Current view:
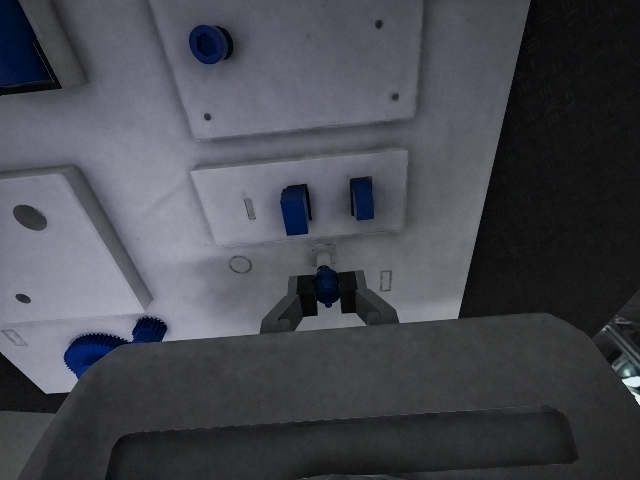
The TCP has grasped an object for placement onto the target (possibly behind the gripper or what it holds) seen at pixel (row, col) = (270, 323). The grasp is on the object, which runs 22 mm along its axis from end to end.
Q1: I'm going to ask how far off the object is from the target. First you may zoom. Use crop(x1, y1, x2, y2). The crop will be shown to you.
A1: crop(270, 230, 370, 330)
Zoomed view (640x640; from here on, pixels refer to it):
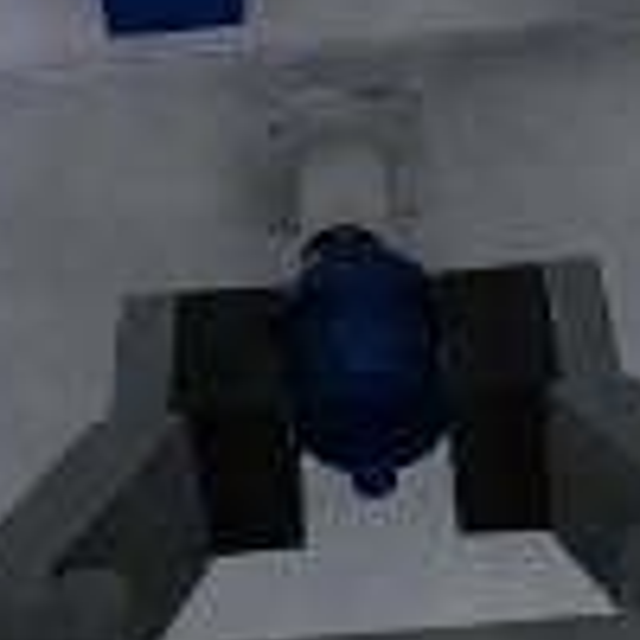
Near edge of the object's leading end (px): (361, 245)
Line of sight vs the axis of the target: 40 degrees
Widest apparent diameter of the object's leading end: 159 px
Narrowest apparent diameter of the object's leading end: 117 px
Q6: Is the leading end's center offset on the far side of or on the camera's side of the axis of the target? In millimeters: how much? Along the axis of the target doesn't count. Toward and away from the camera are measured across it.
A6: Camera's side, 4.4 mm
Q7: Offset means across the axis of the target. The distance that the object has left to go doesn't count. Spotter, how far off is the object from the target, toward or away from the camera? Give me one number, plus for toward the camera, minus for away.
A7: +4.4 mm
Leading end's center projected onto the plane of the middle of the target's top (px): (360, 226)
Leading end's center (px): (363, 305)
